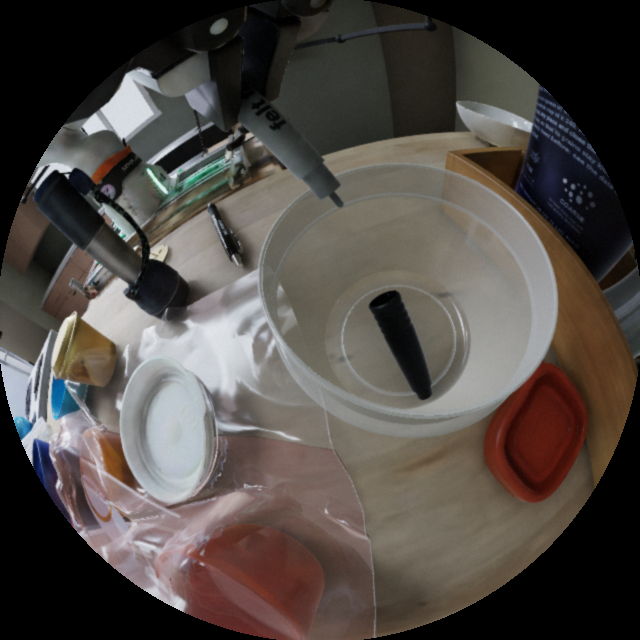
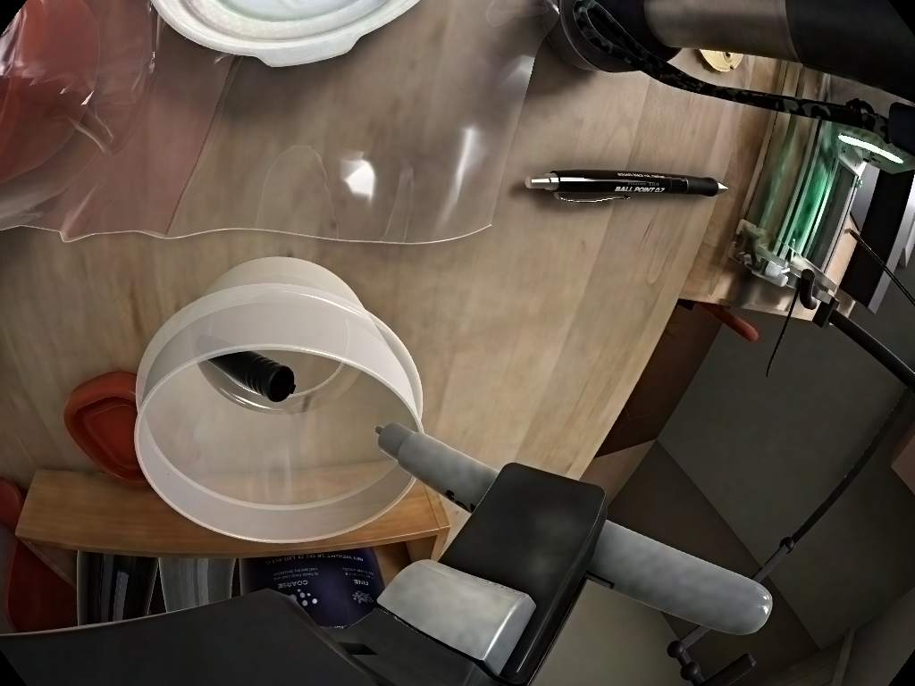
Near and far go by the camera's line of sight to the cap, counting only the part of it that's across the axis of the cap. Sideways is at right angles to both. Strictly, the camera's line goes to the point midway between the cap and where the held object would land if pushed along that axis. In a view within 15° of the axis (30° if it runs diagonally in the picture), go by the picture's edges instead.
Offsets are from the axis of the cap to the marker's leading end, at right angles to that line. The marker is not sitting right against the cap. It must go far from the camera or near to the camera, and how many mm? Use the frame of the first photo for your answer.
Near to the camera, by 4 mm.
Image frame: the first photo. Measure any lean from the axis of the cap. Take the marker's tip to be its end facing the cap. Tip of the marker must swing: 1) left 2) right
1
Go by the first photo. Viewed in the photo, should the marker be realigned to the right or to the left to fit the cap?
Left
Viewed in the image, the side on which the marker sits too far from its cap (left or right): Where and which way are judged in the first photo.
Right
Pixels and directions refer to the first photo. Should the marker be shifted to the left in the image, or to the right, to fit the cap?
It should be shifted to the left.
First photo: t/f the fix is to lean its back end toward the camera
false
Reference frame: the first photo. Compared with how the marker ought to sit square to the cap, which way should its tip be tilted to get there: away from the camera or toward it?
Toward it
